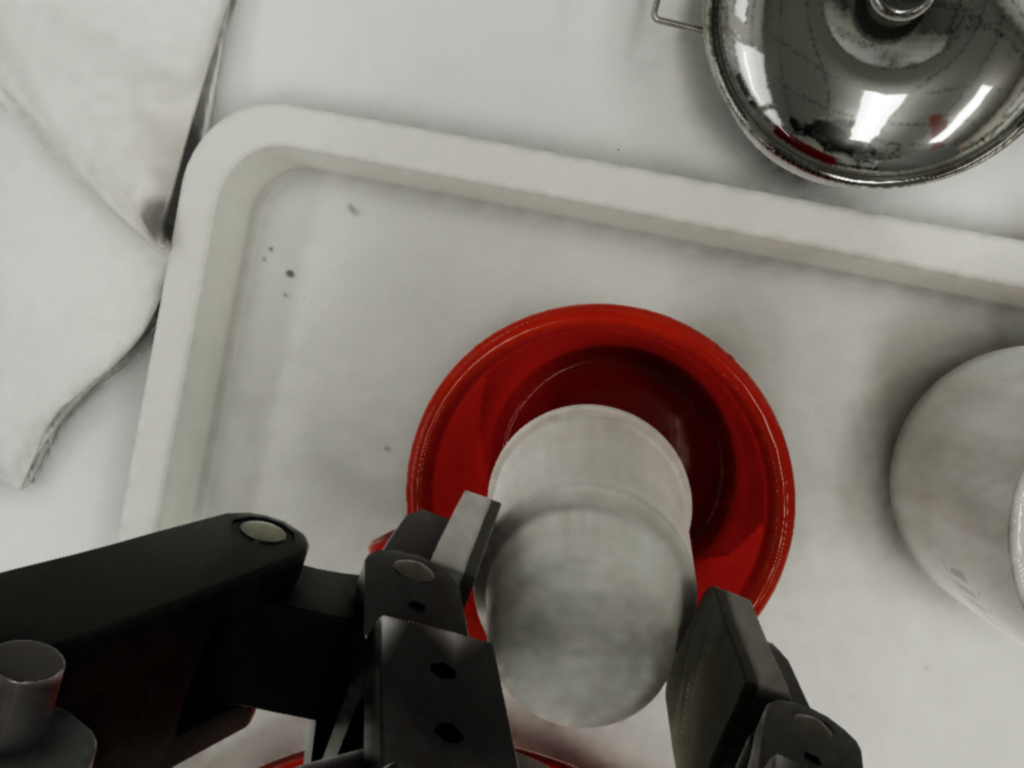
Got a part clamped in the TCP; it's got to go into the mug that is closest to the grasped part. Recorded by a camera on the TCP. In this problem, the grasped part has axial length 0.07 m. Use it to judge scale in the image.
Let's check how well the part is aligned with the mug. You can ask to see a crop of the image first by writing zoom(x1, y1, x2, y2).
zoom(370, 198, 940, 768)
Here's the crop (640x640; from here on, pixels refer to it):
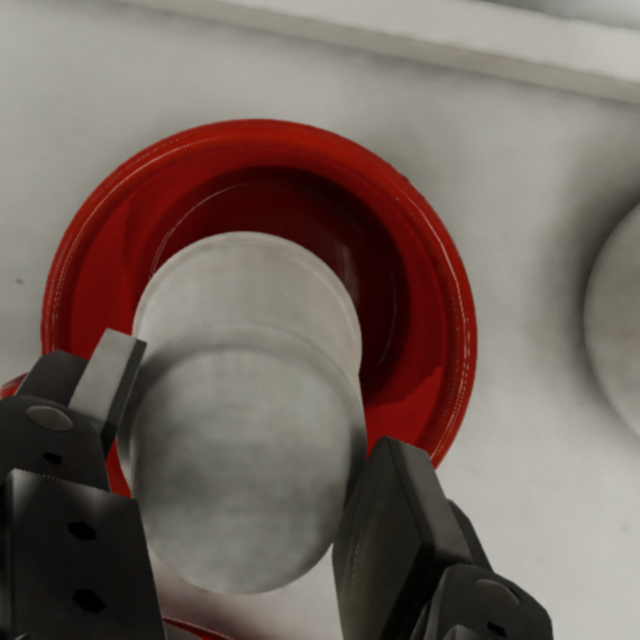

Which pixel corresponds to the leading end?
(245, 342)

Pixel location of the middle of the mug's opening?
(252, 337)

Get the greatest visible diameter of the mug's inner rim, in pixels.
401 px

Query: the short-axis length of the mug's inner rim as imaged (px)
388 px

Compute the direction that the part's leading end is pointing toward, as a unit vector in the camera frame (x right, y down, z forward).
[0.10, -0.20, 0.97]

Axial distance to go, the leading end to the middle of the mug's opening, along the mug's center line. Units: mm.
Unclear from nearly end-on: about 0 to 16 mm. A look from the side would help.

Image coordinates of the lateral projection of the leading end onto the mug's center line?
(248, 344)

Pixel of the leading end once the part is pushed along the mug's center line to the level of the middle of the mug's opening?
(249, 335)

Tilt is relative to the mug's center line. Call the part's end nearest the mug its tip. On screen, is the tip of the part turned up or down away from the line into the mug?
up

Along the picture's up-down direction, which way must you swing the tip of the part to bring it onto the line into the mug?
Downward

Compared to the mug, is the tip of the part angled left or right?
Left.

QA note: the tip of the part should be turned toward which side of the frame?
Right
